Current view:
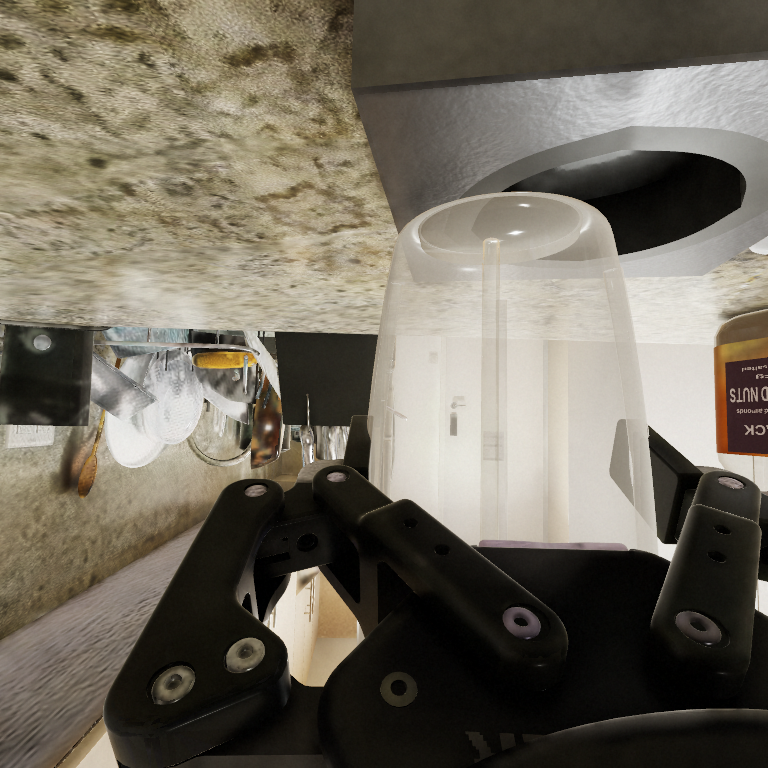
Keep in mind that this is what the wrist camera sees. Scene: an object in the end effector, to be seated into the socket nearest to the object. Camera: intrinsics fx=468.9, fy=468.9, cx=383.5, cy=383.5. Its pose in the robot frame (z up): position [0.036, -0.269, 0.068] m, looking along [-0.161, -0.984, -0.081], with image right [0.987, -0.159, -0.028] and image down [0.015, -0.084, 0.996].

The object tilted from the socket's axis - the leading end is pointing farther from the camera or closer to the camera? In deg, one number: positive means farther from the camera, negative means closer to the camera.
-3

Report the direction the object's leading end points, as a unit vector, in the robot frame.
[-0.01, 0.04, -1.00]

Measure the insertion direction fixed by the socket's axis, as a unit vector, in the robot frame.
[0.00, 0.00, -1.00]

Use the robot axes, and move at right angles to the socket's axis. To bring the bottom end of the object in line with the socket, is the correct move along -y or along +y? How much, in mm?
+y, 0.6 mm

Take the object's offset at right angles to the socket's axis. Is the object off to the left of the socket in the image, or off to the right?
It's off to the left.

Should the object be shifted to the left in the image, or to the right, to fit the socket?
It should be shifted to the right.

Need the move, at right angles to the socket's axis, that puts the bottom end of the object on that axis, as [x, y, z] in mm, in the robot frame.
[30.5, 0.6, 0.0]

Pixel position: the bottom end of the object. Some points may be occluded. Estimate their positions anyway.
(497, 229)

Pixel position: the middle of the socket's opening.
(596, 219)

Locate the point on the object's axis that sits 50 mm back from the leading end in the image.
(497, 381)

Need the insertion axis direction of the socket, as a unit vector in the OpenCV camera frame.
[0.03, -1.00, 0.08]

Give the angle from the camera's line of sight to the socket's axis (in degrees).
67°

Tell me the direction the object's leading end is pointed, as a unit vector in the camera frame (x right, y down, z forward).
[0.01, -1.00, 0.04]

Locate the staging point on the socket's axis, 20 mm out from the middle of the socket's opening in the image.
(596, 281)

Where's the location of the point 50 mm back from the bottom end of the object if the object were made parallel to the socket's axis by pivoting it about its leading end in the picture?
(495, 380)

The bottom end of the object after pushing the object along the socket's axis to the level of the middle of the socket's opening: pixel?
(497, 224)
